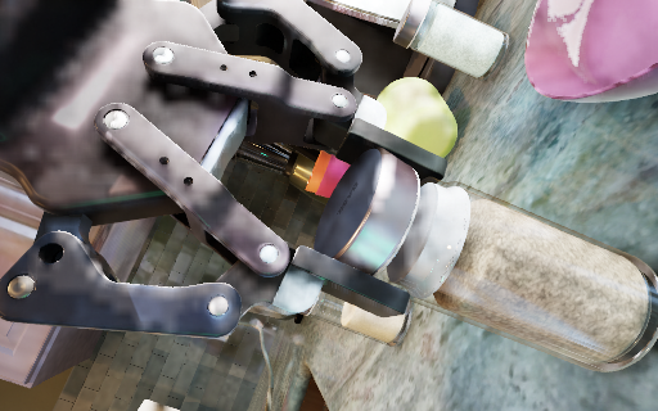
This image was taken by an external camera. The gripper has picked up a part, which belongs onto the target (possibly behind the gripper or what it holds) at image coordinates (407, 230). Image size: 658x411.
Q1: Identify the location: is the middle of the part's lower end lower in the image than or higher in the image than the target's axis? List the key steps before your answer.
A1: Leading end at (379, 224), target at (407, 230)
Gap along the axis ≈ 9.3 mm
Pushed straight on, it lands at (403, 234)
Its miss has a component of 4.6 px toward the bottom of the picture
Scale that way ≈ 2.89 px/mm
Offset = 4.6 / 2.89 = 1.6 mm
Answer: lower

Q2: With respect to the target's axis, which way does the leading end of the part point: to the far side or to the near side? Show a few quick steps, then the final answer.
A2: If it were straight, the part would be seen about 77° from end-on
It's seen about 66° from end-on
Its back end leans 77 - 66 = 11° to the near side, so its leading end points to the far side
Answer: far side
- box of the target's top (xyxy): [382, 176, 437, 286]
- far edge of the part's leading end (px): (358, 214)
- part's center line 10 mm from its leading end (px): (355, 211)
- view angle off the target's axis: 73 degrees
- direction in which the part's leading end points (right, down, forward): [0.85, 0.44, 0.28]
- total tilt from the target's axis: 12 degrees
